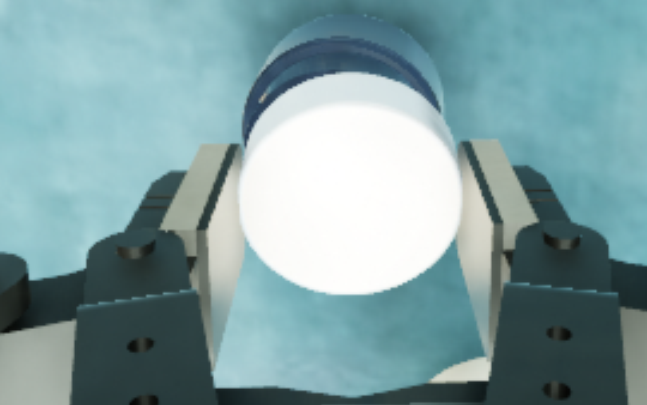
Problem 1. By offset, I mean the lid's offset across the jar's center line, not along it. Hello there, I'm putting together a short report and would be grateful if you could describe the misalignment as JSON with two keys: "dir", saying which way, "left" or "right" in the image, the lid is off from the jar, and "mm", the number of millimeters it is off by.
{"dir": "right", "mm": 3.2}
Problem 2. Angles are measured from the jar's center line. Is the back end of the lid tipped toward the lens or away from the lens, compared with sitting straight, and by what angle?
Away from the lens, 4°
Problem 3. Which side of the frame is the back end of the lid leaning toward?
Right
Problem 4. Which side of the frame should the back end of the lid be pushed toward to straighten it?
Left
